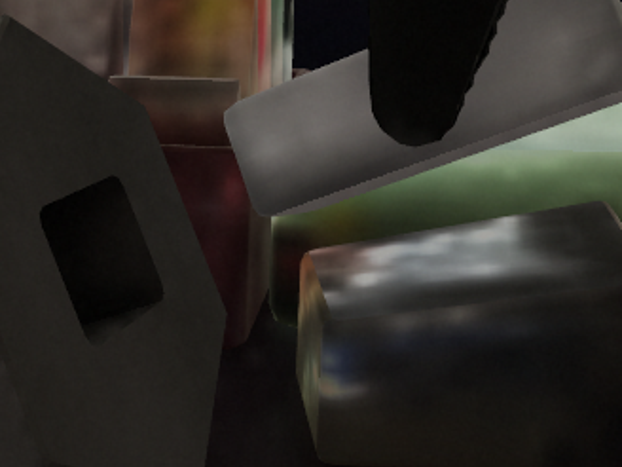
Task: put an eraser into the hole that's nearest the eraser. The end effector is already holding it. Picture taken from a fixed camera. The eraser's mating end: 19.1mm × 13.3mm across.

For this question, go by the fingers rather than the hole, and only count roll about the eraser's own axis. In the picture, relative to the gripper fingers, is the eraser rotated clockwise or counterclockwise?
It's rotated clockwise.

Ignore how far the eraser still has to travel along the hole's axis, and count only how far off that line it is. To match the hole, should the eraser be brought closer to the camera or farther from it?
Closer

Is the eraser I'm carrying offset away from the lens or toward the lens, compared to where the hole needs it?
It's offset away from the lens.

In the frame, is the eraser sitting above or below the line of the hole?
Above

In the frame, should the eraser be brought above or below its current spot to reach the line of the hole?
Below

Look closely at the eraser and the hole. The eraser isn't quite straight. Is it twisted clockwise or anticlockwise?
clockwise

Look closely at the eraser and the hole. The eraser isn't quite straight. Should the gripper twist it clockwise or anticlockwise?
anticlockwise

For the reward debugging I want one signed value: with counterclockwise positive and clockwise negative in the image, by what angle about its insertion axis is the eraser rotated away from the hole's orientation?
-10°
